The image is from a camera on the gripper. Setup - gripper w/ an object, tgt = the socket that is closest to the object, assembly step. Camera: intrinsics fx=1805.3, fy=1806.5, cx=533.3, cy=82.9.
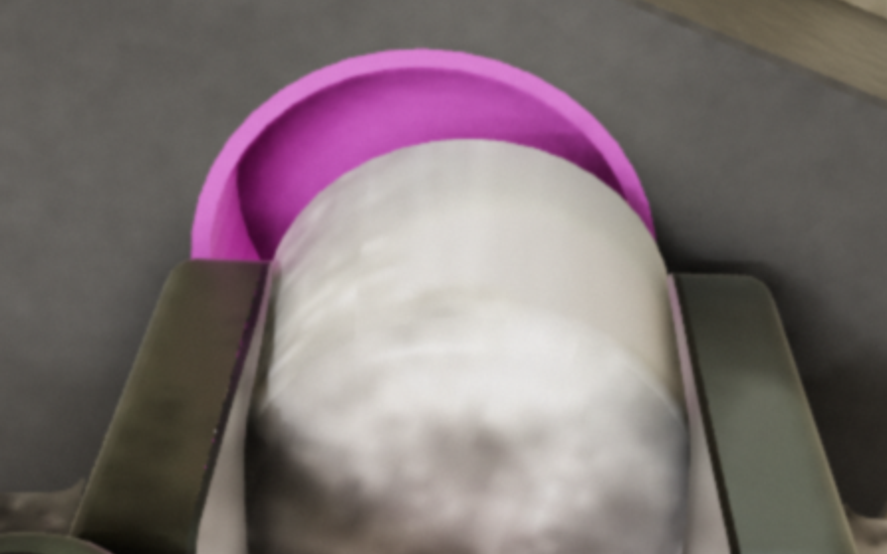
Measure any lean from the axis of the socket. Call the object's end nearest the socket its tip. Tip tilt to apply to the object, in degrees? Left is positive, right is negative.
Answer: -2°
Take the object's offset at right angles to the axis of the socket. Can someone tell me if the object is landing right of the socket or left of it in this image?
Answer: It's landing right of it.
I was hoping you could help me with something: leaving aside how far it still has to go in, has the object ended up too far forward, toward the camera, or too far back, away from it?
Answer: back
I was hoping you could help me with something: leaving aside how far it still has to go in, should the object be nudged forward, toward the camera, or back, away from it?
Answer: forward
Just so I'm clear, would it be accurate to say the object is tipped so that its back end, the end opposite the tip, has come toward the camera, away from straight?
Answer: No
